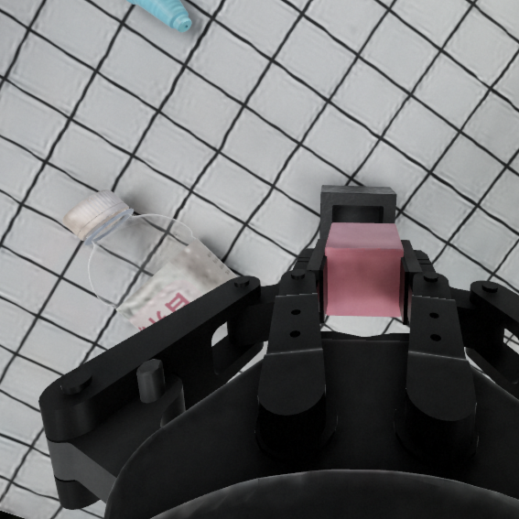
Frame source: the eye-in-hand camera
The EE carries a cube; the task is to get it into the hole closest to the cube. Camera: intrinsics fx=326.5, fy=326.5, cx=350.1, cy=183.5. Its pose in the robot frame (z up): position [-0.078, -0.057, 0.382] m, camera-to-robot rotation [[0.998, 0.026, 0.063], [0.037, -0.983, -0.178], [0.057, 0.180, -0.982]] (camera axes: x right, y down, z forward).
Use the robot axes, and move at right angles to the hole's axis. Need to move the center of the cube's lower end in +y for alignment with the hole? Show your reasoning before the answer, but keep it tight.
Move right ≈ -0.4 mm, along [0.96, 0.27, 0.00]
Move away from the camera ≈ 8.0 mm, along [0.27, -0.96, 0.00]
y: -0.4 × 0.27 + 8.0 × -0.96 = -7.8 mm
Answer: No
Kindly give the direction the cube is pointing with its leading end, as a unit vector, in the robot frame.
[0.09, 0.04, -1.00]
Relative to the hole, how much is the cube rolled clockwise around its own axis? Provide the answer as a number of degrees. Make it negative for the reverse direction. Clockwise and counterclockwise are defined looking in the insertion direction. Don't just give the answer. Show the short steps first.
Across its leading end, its midline runs from (331, 251) to (395, 252)
Matched to the hole, that would run from (331, 249) to (394, 253)
So it's rolled about 2° counterclockwise
Answer: -2
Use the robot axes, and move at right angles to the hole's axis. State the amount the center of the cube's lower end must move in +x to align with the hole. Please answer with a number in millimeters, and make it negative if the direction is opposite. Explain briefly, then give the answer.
Move right ≈ -0.4 mm, along [0.96, 0.27, 0.00]
Move away from the camera ≈ 8.0 mm, along [0.27, -0.96, 0.00]
x: -0.4 × 0.96 + 8.0 × 0.27 = 1.8 mm
Answer: 1.8
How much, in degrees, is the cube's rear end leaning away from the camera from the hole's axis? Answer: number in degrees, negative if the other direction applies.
1
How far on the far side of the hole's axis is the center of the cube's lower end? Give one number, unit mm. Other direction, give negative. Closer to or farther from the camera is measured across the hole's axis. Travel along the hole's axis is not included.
-8.0
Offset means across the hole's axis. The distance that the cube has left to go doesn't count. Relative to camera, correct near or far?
Far
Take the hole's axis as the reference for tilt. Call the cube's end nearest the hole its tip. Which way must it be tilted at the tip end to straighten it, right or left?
left
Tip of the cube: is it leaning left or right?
Right.
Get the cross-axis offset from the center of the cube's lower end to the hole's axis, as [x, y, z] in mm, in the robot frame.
[1.7, -7.8, 0.0]
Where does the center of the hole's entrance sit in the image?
(357, 229)
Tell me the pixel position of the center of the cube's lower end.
(363, 251)
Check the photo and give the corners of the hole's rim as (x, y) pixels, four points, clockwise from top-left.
(332, 204), (383, 206), (380, 253), (330, 252)
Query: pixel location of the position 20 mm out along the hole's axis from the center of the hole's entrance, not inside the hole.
(359, 239)
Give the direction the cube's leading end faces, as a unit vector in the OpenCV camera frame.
[0.03, -0.21, 0.98]
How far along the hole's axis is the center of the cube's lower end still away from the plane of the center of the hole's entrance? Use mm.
59.6 mm
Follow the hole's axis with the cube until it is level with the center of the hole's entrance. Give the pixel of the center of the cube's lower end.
(355, 218)
